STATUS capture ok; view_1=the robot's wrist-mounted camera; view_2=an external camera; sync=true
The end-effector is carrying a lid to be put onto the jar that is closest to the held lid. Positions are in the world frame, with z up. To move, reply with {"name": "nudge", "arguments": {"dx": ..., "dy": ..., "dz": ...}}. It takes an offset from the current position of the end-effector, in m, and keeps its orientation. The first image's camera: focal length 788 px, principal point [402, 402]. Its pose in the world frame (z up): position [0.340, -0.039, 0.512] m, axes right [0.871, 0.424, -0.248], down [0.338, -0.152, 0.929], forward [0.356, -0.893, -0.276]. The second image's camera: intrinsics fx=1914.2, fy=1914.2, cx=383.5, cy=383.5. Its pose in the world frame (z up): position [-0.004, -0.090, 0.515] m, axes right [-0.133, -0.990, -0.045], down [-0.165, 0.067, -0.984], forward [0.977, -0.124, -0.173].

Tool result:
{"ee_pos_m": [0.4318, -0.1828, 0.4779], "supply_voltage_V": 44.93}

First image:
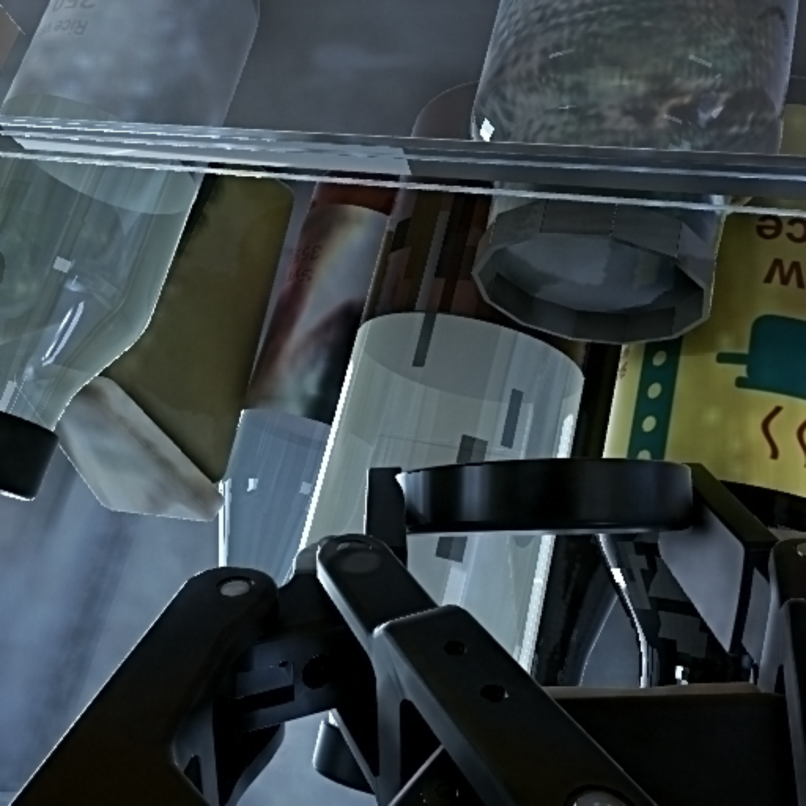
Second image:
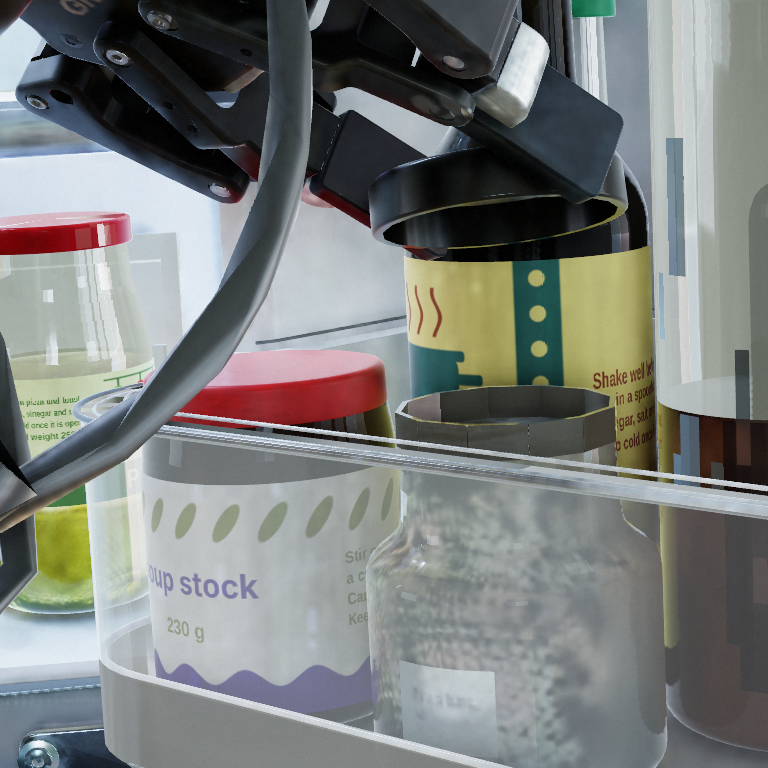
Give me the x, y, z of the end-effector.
[0.4318, -0.1828, 0.4779]

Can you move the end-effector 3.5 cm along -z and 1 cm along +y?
{"name": "nudge", "arguments": {"dx": 0.0000, "dy": 0.0100, "dz": -0.0350}}
